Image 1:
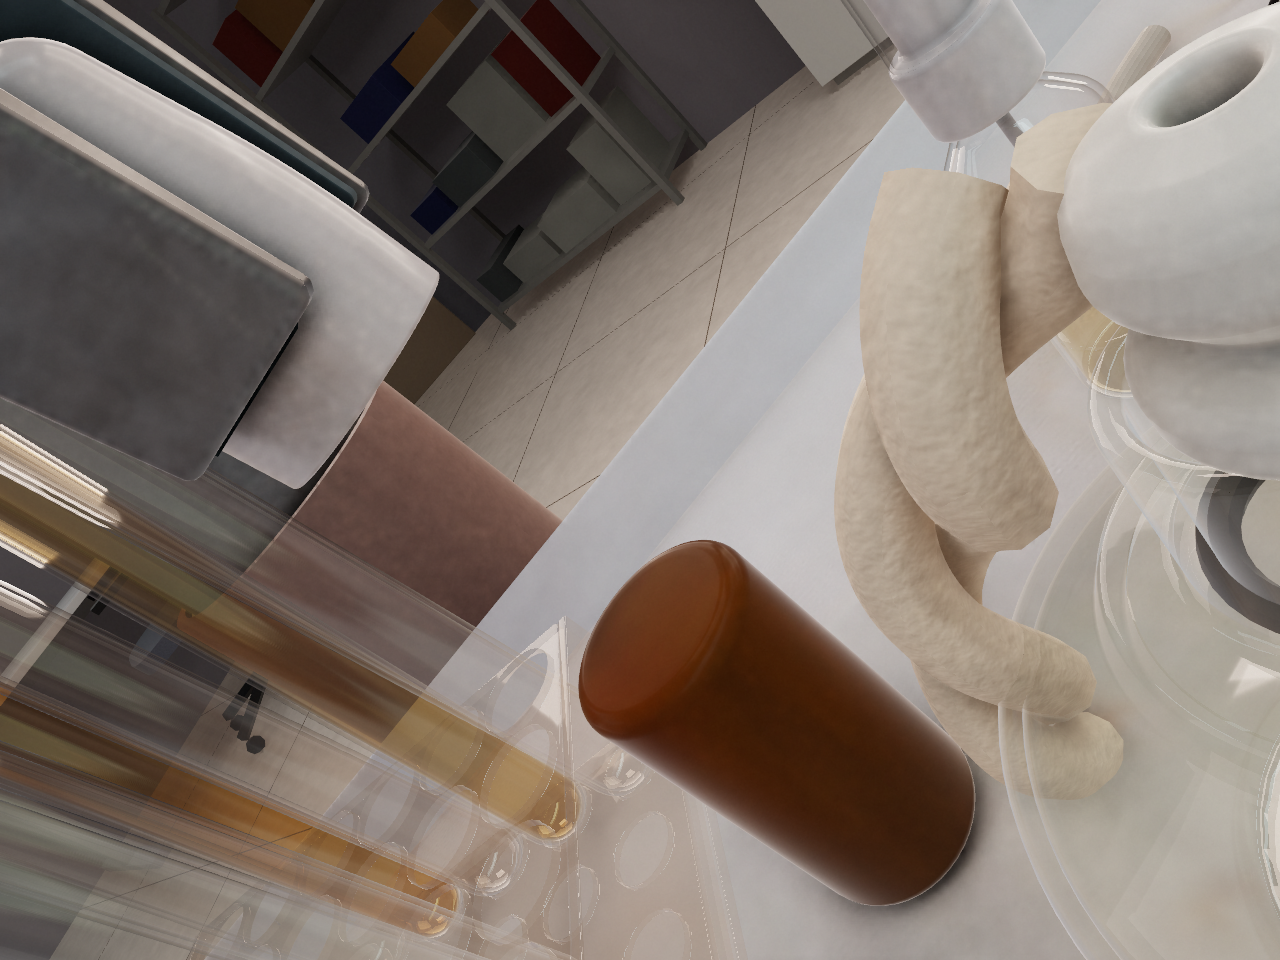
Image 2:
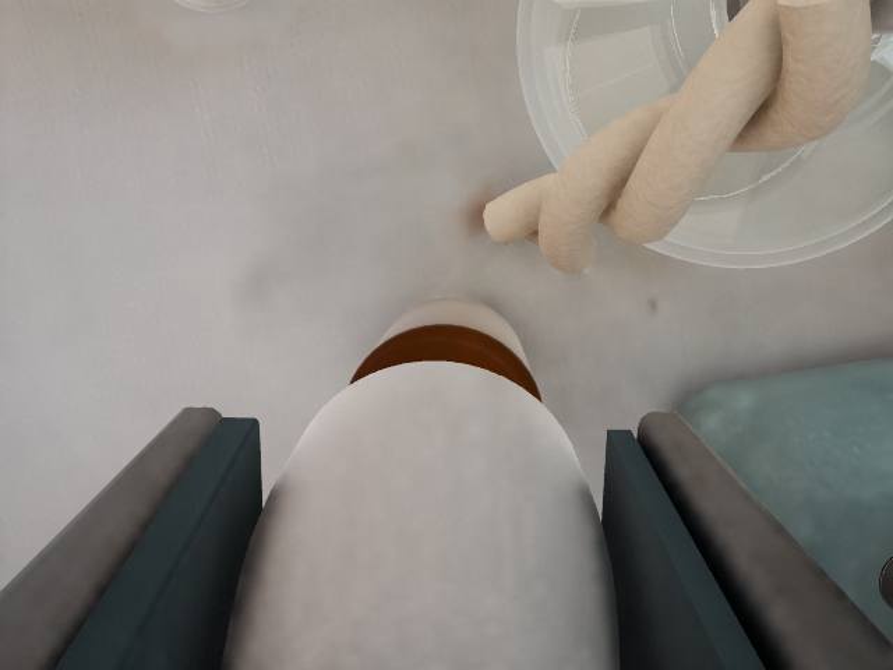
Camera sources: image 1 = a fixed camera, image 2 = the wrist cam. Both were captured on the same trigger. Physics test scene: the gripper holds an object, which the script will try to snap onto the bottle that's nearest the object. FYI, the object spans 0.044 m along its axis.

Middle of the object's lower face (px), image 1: (368, 380)
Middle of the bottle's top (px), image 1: (647, 625)
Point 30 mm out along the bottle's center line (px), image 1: (482, 502)
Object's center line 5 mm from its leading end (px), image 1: (328, 355)
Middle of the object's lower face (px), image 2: (435, 504)
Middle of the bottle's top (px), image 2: (443, 430)
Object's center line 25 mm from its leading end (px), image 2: (424, 640)
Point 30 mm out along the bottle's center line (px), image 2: (439, 483)
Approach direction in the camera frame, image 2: [0.01, -0.12, 0.99]
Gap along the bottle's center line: 50.2 mm
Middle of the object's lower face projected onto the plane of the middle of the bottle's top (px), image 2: (443, 406)
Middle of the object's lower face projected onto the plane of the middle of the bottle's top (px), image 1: (666, 609)
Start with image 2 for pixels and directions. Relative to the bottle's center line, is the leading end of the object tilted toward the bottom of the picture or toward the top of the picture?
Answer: Up
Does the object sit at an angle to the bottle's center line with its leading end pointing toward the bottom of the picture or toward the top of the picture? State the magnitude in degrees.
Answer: Up, 6°
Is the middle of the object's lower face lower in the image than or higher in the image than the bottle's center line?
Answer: Higher
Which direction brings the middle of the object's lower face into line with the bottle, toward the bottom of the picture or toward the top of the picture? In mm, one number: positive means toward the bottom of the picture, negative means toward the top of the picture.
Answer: 3.6
